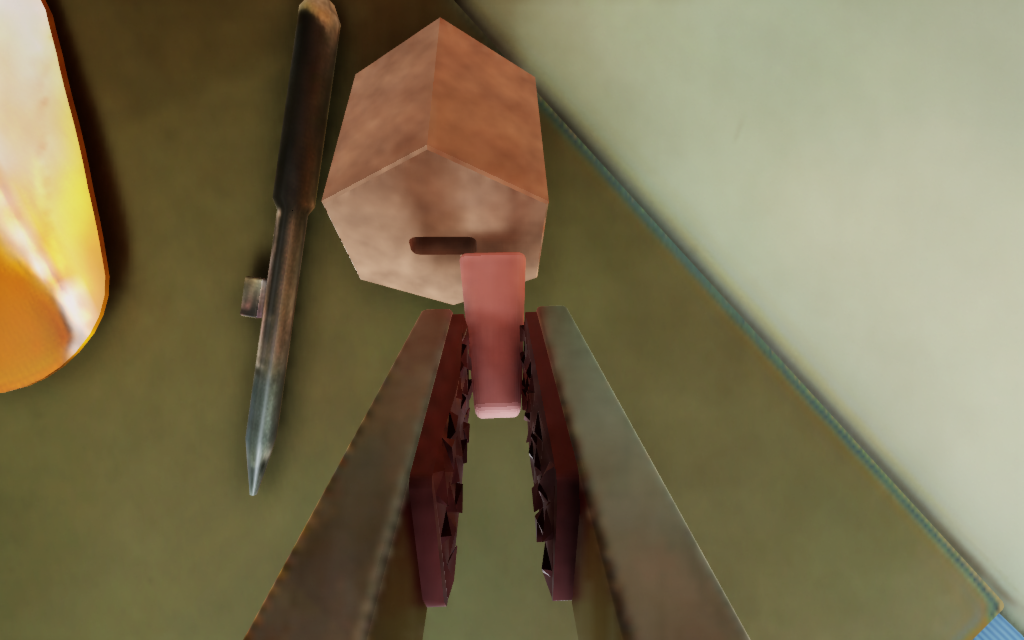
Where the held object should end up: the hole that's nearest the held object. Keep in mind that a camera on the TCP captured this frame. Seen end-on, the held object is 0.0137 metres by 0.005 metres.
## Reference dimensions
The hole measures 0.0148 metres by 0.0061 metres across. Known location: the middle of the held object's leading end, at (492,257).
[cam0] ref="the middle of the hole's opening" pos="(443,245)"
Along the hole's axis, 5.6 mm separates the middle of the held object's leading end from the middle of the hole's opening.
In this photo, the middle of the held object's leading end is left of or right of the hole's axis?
Right

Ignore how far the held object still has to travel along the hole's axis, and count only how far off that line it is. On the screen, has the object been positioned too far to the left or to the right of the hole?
It has been positioned too far to the right.

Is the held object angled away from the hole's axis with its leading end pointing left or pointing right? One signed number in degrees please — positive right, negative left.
-1

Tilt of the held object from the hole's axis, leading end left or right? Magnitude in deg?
1° left

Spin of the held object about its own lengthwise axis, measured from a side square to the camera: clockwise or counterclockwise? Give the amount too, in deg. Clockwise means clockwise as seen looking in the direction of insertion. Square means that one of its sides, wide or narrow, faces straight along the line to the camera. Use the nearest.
1° clockwise

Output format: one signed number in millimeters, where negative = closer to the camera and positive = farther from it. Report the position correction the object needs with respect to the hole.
3.9

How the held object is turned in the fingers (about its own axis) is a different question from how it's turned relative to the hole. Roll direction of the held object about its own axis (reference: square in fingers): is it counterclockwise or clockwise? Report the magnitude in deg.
1° clockwise
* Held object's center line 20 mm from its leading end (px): (495,342)
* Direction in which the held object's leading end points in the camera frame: [-0.05, -0.87, 0.49]
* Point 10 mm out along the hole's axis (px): (441,282)
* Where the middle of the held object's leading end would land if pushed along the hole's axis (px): (492,236)
